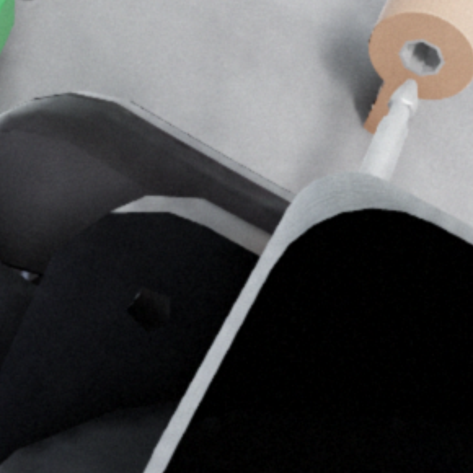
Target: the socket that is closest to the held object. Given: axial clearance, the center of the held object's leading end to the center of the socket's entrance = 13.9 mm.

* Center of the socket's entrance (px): (421, 57)
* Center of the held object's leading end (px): (411, 82)
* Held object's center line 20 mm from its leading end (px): (391, 133)
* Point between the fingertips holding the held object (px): (306, 338)
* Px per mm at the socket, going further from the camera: 2.7
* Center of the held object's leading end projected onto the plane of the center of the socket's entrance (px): (423, 51)
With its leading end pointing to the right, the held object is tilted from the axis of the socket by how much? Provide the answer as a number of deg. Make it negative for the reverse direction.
0.5
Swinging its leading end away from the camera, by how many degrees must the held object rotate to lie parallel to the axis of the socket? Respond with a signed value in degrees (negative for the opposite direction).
0.2
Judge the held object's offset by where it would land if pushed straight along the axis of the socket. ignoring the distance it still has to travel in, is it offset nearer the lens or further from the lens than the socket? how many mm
nearer the lens, 2 mm
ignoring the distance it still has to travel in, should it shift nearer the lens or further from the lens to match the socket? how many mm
further from the lens, 2 mm
